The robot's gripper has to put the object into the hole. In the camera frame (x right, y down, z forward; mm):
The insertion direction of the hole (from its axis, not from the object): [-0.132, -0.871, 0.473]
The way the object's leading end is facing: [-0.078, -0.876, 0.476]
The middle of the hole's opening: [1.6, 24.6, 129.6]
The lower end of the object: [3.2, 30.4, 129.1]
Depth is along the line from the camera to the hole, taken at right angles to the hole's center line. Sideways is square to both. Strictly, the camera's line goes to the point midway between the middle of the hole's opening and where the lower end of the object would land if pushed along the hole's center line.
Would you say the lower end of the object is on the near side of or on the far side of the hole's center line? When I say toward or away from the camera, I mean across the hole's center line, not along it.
far side

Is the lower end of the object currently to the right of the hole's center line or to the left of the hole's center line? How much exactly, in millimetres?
right, 0.8 mm

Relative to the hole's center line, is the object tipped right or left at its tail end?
left
